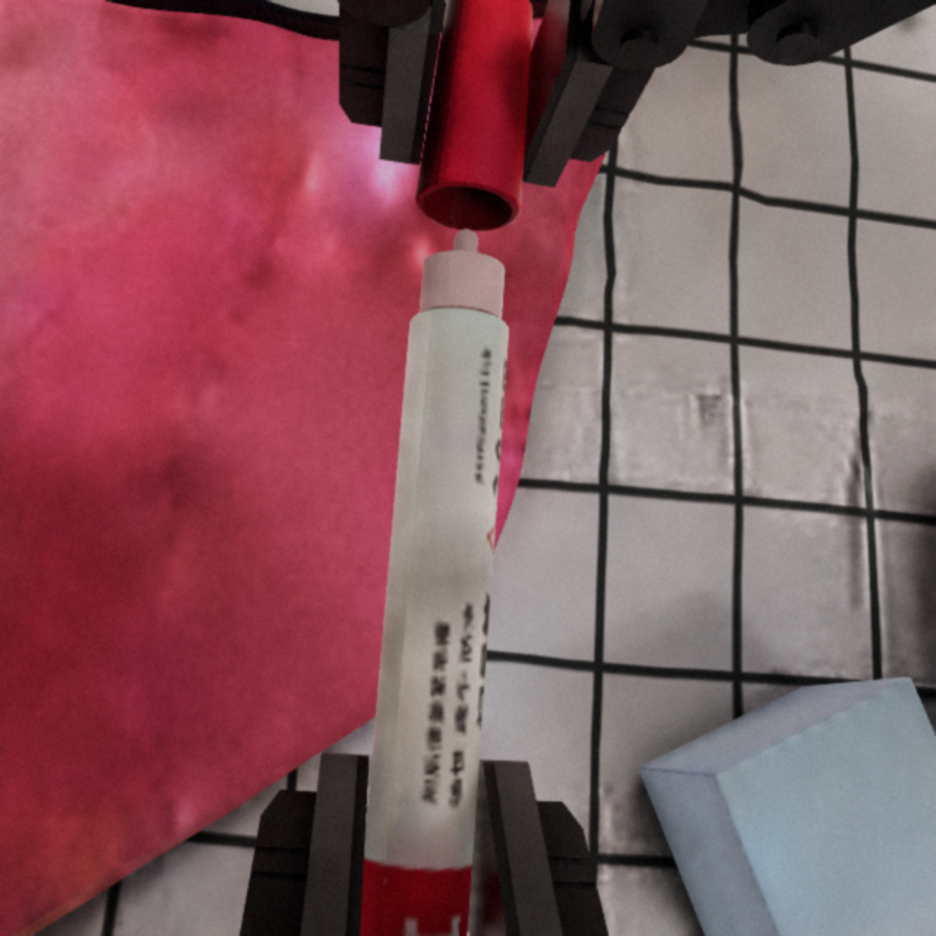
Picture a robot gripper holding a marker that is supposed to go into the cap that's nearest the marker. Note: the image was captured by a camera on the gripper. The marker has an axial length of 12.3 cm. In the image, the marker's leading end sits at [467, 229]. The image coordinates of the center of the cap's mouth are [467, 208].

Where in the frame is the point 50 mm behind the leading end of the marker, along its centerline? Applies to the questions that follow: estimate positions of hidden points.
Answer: [442, 551]
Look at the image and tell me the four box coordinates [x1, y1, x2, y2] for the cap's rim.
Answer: [423, 186, 512, 229]
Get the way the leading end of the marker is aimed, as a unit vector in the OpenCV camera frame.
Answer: [0.07, -0.98, 0.19]
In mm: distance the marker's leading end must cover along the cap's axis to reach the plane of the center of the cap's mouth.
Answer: 3.5 mm
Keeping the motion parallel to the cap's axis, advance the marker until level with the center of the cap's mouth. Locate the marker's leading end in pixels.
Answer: [469, 208]
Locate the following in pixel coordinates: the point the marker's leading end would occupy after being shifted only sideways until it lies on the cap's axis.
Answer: [465, 229]
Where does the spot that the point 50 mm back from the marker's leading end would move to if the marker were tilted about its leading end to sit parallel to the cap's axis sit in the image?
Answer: [432, 548]
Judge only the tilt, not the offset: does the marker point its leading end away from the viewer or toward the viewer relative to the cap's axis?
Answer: Toward
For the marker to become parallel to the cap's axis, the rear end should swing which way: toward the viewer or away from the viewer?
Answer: Toward
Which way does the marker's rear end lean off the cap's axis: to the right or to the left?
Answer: Right
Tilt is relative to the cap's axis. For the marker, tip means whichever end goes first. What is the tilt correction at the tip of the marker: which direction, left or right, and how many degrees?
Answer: Right, 1.7°
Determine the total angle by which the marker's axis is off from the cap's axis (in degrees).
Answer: 3.0°
